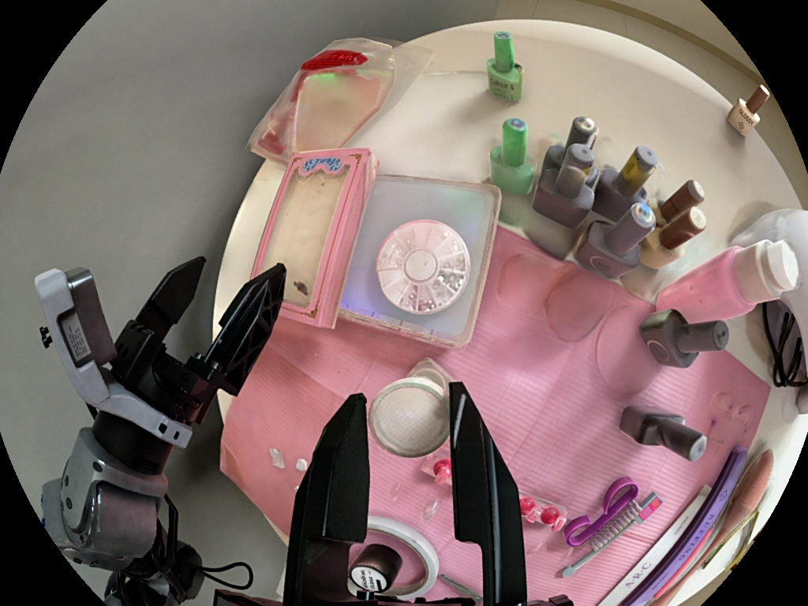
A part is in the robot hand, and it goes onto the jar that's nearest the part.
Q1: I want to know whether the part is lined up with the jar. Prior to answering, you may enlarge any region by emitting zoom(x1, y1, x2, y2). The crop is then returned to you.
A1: zoom(340, 290, 540, 490)
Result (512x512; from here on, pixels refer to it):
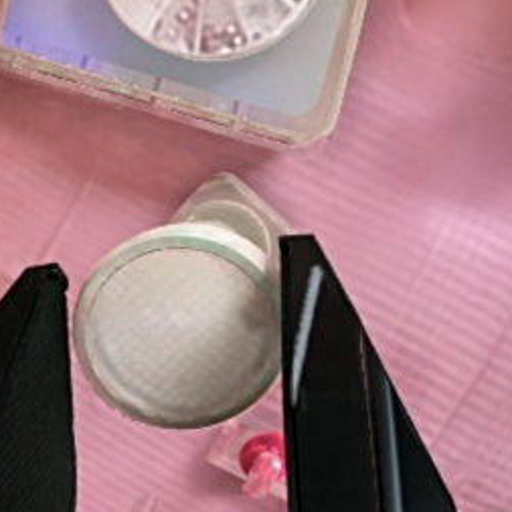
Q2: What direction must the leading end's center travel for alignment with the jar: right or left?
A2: Left
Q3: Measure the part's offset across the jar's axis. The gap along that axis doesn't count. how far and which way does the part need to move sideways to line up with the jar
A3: 12.6 mm left
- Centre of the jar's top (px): (216, 251)
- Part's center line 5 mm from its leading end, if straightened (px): (177, 332)
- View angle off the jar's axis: 15°
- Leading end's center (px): (186, 323)
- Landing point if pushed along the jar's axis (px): (266, 246)
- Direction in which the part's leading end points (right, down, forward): [0.19, 0.09, 0.98]
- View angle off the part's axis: 19°
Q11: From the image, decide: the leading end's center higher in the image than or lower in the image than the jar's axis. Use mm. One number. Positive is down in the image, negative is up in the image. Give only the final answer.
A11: -1.5
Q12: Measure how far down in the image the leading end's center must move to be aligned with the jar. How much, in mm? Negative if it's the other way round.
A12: 1.5
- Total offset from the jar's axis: 12.6 mm
